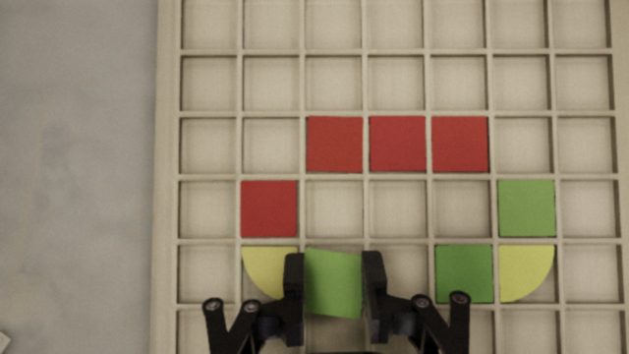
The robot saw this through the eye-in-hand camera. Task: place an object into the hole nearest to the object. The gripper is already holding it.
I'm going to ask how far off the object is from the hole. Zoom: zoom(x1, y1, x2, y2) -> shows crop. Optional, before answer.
zoom(250, 214, 390, 354)
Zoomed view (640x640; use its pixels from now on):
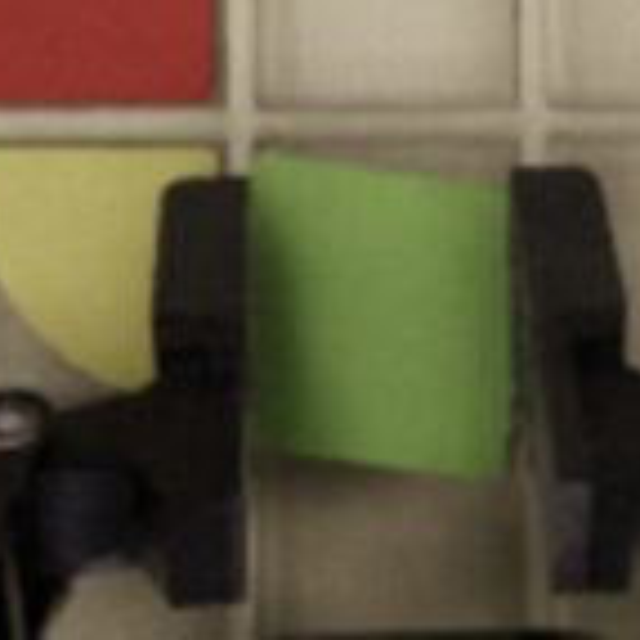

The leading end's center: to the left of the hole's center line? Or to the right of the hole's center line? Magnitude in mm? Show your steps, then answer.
Leading end at (376, 310), hole at (388, 274)
Gap along the axis ≈ 15.2 mm
Pushed straight in, it lands at (371, 283)
Its miss has a component of 17.7 px left
Scale that way ≈ 10.05 px/mm
Offset = 17.7 / 10.05 = 1.8 mm
Final answer: Left, 1.8 mm

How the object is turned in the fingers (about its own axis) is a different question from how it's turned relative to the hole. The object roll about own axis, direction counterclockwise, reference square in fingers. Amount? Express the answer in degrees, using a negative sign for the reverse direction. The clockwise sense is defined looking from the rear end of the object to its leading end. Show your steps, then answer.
Across its leading end, its midline runs from (237, 291) to (515, 329)
Square in the fingers, that would run from (236, 314) to (516, 306)
So it's rolled about 9° clockwise
Final answer: -9

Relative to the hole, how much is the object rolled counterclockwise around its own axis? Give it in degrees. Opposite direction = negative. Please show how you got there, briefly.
Across its leading end, its midline runs from (237, 291) to (515, 329)
Matched to the hole, that would run from (236, 310) to (517, 310)
So it's rolled about 8° clockwise
Final answer: -8
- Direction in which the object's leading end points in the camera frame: [0.01, 0.04, 1.00]
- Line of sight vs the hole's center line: 9°
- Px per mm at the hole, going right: 10.1
